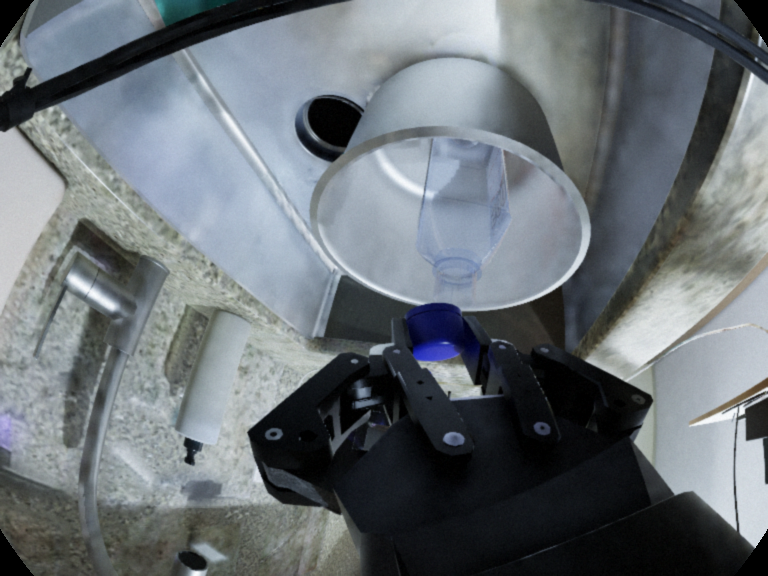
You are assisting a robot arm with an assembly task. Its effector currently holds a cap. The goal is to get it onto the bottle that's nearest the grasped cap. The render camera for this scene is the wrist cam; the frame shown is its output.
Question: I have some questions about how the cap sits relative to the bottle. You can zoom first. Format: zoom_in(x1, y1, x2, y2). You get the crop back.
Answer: zoom_in(350, 240, 500, 390)
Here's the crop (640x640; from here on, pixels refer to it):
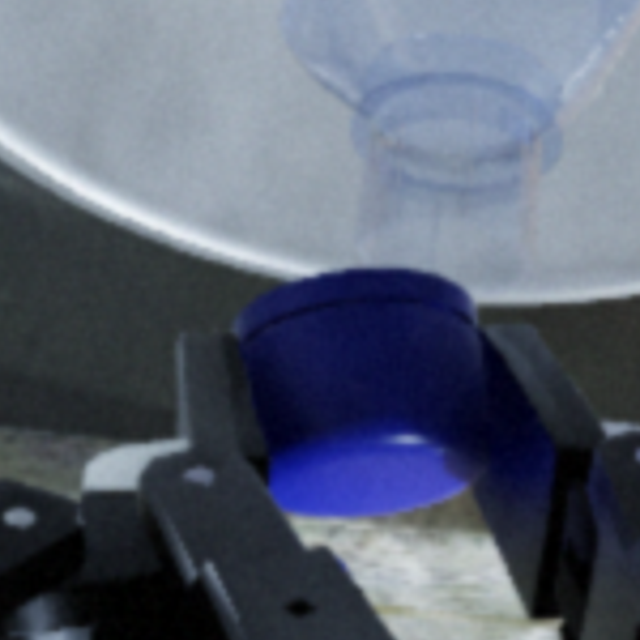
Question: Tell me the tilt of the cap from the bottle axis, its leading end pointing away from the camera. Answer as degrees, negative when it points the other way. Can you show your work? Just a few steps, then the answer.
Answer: If it were straight, the cap would be seen about 66° from end-on
It's seen about 65° from end-on
Its rear end leans 66 - 65 = 1° towards the camera, so its leading end points away from the camera
Answer: 1
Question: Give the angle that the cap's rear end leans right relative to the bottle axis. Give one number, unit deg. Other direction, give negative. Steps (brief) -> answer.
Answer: Leading end at (354, 325)
20 mm back along its center line: (369, 471)
If it were straight, that would be at (333, 472)
The difference has a component of 35.5 px right
At about 8.11 px/mm, that's 35.5 / 8.11 = 4.4 mm
Its rear end leans asin(4.4 / 20) = 13° that way, so its leading end points left
Answer: 13
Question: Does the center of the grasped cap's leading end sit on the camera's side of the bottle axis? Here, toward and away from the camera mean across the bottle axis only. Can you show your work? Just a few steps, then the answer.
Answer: Leading end at (354, 325), bottle at (445, 260)
Gap along the axis ≈ 16.1 mm
Pushed straight on, it lands at (368, 216)
Its miss has a component of 35.8 px towards the camera
Scale that way ≈ 3.38 px/mm
Offset = 35.8 / 3.38 = 10.6 mm
Answer: Yes
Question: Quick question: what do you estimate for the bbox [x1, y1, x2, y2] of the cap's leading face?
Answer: [232, 267, 474, 374]
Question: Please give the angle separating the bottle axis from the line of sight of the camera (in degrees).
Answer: 63°
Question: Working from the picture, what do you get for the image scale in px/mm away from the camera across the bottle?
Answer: 3.2
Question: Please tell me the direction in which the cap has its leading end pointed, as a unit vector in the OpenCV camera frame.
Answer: [-0.03, -0.86, 0.51]
